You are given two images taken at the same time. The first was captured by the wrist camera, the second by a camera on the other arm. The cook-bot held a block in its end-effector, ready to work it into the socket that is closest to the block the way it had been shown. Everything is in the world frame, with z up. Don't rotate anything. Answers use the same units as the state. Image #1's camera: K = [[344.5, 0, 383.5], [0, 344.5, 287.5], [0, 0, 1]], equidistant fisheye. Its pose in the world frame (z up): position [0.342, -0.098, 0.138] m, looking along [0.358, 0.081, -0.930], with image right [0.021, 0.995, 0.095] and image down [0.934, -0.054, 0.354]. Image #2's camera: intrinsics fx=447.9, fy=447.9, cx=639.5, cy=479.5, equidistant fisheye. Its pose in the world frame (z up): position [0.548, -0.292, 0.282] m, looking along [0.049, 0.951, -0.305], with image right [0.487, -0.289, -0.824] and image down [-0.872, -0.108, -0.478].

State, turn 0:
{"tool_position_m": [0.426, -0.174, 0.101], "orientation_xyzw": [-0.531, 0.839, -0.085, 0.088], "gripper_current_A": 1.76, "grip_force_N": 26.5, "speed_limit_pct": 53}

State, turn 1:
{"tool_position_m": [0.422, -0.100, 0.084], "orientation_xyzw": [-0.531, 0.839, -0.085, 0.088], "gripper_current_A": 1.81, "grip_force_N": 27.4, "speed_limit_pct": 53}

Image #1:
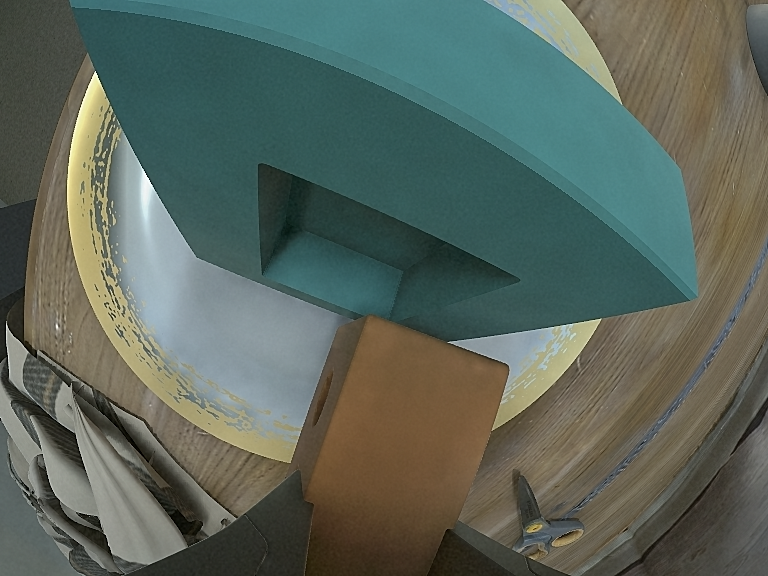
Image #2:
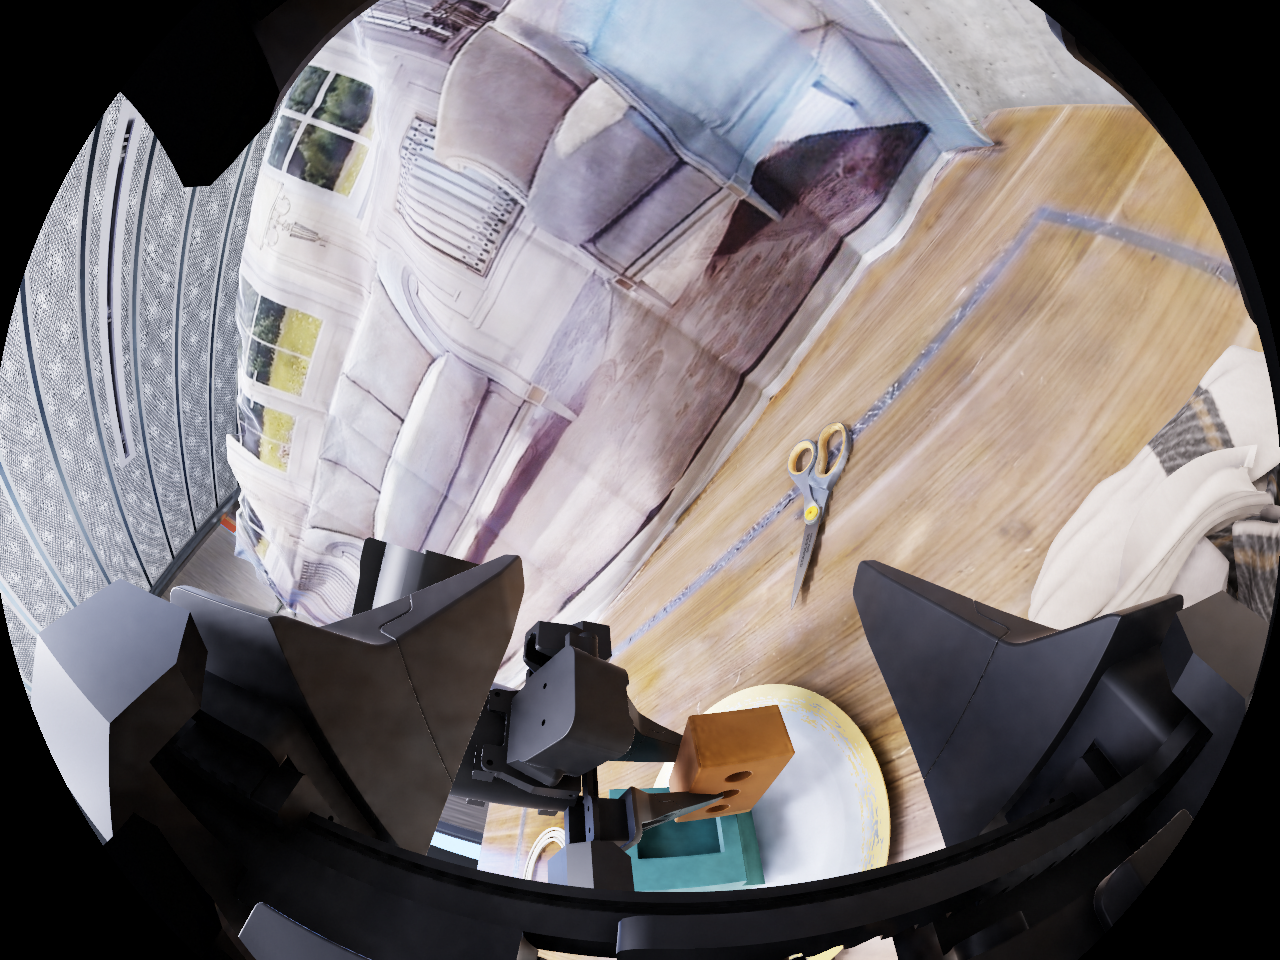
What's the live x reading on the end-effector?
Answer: 0.422 m
